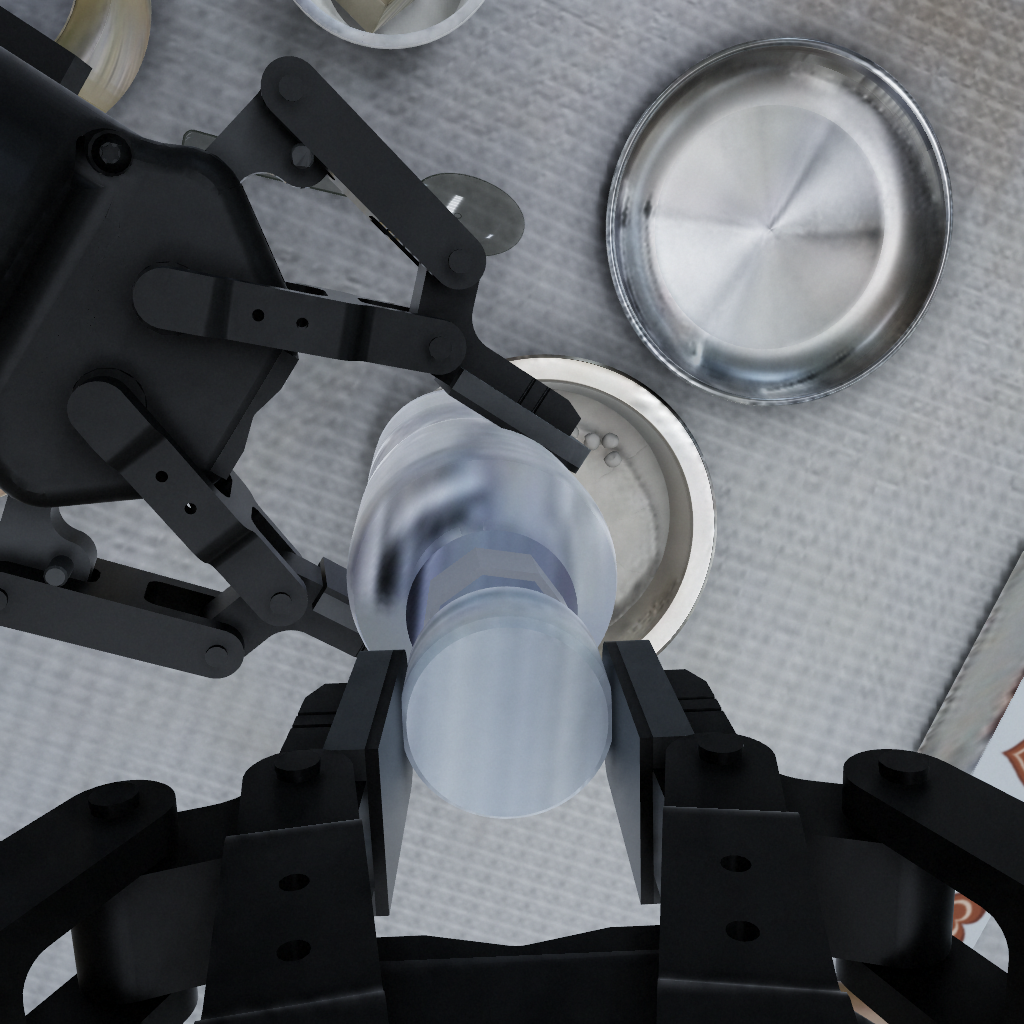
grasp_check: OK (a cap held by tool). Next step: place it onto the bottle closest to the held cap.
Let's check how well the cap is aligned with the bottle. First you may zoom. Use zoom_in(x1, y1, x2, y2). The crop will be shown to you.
zoom_in(340, 490, 670, 820)
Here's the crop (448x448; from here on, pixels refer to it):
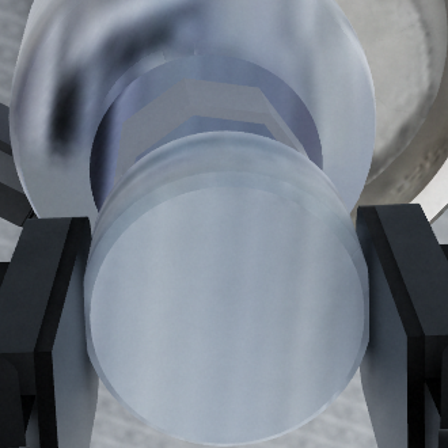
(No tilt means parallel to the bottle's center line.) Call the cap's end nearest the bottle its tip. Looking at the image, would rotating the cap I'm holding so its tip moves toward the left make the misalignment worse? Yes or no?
No
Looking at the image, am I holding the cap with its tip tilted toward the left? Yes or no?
No
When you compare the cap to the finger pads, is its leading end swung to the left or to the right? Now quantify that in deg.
0 degrees
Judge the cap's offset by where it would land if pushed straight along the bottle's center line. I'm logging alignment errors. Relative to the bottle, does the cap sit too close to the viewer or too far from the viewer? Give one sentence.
It sits too far from the viewer.
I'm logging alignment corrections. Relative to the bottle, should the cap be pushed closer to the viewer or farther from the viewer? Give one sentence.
It should be pushed closer to the viewer.
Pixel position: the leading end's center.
[224, 259]
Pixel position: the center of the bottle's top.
[215, 201]
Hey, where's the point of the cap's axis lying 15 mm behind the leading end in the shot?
[227, 311]
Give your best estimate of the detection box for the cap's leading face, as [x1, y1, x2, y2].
[91, 131, 356, 382]
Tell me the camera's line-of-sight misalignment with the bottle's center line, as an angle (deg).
19 degrees
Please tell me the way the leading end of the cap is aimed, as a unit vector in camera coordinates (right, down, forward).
[-0.03, -0.21, 0.98]
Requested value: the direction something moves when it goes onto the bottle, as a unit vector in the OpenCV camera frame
[-0.09, -0.21, 0.97]
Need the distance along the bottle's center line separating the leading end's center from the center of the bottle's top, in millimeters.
11.4 mm
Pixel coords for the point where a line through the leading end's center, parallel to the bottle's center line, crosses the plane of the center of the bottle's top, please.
[216, 226]
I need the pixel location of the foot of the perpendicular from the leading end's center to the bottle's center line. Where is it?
[222, 233]
